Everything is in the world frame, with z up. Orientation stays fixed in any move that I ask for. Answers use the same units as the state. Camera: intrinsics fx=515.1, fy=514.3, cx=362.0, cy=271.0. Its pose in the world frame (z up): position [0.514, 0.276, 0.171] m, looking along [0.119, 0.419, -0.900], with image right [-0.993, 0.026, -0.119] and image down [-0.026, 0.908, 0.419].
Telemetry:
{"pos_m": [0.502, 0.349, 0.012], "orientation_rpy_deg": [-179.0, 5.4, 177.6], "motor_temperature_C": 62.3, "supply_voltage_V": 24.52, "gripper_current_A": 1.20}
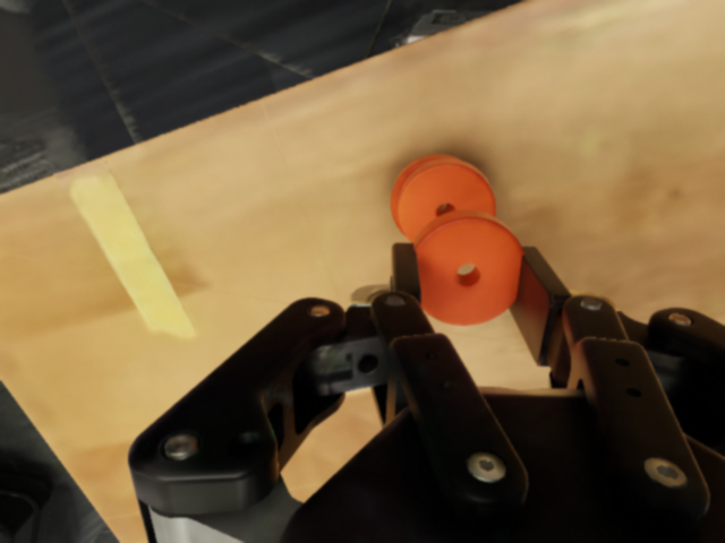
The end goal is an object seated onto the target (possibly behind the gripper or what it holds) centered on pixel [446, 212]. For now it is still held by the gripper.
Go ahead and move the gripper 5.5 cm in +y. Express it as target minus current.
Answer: [0.000, 0.055, 0.000]
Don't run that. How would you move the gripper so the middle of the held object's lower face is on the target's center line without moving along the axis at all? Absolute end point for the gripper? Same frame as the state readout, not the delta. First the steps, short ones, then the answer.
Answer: Now at [0.502, 0.349, 0.012]
Move by [0.005, -0.008, 0.000]
x: 0.502 + 0.005 = 0.507
y: 0.349 - 0.008 = 0.341
z: 0.012 + 0.000 = 0.012
=> [0.507, 0.341, 0.012]
